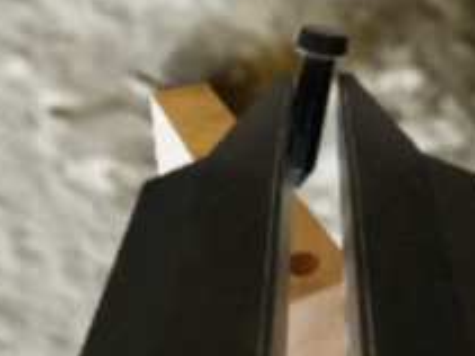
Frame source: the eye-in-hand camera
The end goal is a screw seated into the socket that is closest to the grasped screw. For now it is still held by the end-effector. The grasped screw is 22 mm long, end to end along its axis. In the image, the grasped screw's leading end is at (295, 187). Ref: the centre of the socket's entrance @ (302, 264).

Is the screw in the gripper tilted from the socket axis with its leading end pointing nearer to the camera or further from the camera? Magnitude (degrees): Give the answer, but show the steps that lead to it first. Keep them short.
If it were straight, the screw would be seen about 56° from end-on
It's seen about 68° from end-on
Its rear end leans 68 - 56 = 12° further from the camera, so its leading end points nearer to the camera
Answer: nearer, 12°
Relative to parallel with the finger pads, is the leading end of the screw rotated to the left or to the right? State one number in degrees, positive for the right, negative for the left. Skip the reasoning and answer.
-11
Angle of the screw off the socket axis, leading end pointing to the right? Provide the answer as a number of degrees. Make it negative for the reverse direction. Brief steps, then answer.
Leading end at (295, 187)
20 mm back along its center line: (321, 44)
If it were straight, that would be at (291, 52)
The difference has a component of 31.2 px to the right
At about 7.73 px/mm, that's 31.2 / 7.73 = 4.0 mm
Its rear end leans asin(4.0 / 20) = 12° that way, so its leading end points to the left
Answer: -12
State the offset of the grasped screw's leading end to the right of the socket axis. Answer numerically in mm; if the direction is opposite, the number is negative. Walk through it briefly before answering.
Leading end at (295, 187), socket at (302, 264)
Gap along the axis ≈ 16.8 mm
Pushed straight in, it lands at (297, 286)
Its miss has a component of 5.1 px to the left
Scale that way ≈ 6.85 px/mm
Offset = 5.1 / 6.85 = 0.7 mm
Answer: -0.7
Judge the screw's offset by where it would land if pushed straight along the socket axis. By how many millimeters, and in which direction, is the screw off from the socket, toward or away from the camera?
4.7 mm toward the camera
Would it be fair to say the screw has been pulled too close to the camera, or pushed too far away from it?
pulled
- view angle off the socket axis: 50°
